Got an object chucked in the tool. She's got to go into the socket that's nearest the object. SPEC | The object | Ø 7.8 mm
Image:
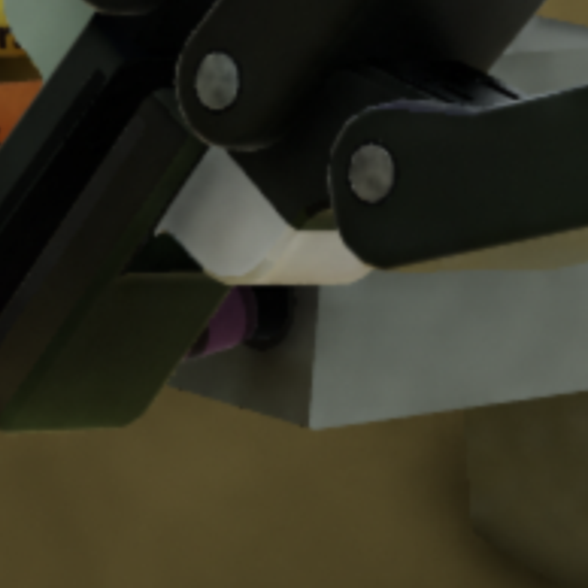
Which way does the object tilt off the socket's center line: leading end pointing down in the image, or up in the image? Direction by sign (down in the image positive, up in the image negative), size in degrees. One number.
-8.3

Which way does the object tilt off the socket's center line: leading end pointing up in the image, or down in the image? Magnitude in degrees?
8.3 degrees up
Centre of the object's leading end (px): (236, 303)
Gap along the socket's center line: 2.8 mm
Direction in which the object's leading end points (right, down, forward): [0.76, -0.24, 0.61]
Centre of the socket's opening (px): (258, 297)

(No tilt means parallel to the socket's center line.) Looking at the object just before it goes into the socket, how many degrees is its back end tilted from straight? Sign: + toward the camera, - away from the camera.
-7.1°
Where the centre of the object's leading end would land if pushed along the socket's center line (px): (257, 301)
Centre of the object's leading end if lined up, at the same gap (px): (237, 299)
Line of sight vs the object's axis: 54.2 degrees
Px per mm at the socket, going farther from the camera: 7.0
